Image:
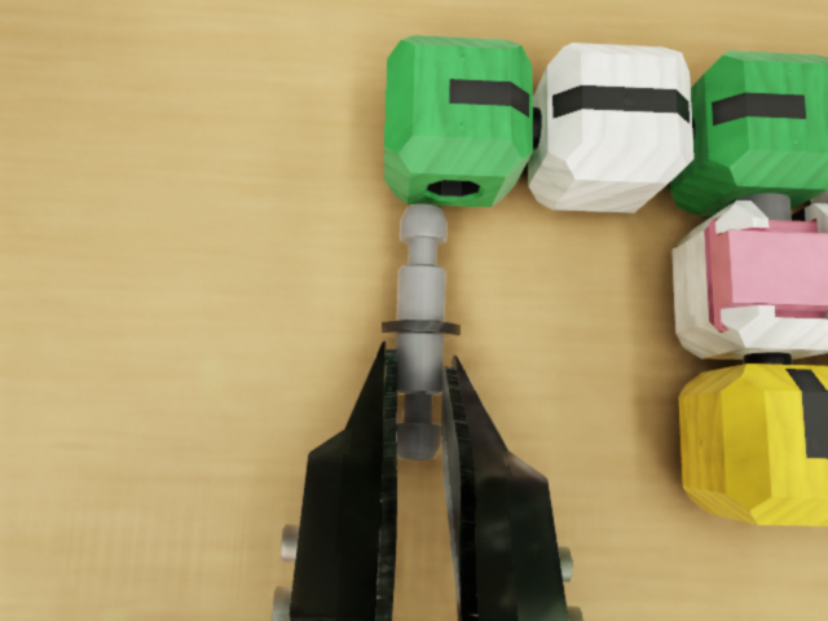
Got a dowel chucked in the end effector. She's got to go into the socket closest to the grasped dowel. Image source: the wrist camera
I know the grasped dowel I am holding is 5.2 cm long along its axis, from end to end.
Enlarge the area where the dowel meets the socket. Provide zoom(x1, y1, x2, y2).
zoom(310, 170, 600, 460)
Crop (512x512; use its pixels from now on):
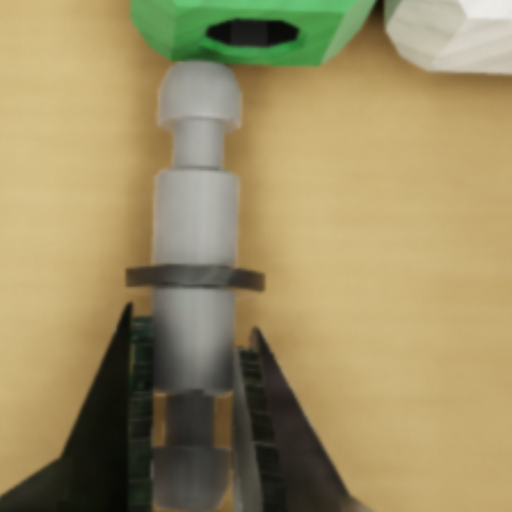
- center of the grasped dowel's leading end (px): (200, 68)
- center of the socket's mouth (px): (252, 36)
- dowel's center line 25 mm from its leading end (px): (194, 274)
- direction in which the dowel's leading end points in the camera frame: [0.03, -0.99, 0.15]
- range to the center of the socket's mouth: 14.4 cm
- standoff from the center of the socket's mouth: 2.6 mm
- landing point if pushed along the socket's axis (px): (201, 47)
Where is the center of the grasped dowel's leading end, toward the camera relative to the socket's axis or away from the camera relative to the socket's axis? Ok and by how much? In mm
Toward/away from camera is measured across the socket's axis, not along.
4.5 mm away
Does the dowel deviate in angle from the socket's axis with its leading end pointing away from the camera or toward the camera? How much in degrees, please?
0°
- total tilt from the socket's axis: 0°
